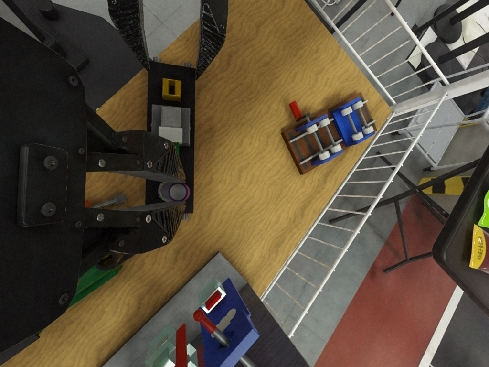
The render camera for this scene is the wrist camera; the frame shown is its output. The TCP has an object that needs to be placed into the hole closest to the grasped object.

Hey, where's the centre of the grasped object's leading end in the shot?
(180, 192)

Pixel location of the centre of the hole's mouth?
(170, 190)

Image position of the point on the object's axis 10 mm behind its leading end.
(177, 192)

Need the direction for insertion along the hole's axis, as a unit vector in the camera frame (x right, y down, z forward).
[-0.29, 0.02, 0.96]

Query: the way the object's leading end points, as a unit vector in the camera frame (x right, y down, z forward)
[-0.04, 0.05, 1.00]

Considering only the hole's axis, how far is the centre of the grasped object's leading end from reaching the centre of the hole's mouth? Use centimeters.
Unclear when looking along the axis: about 0.00 to 2.20 cm. A look from the side would settle it.

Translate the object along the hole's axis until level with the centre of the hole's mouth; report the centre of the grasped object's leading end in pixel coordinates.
(180, 191)

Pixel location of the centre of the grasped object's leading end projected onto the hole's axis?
(169, 191)

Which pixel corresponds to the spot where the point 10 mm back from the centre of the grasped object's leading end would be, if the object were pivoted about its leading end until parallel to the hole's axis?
(180, 192)

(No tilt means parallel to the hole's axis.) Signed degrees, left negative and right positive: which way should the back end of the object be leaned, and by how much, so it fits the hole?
+14.4°

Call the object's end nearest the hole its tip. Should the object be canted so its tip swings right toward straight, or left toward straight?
Left

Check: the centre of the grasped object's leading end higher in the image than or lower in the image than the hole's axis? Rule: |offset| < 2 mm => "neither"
neither
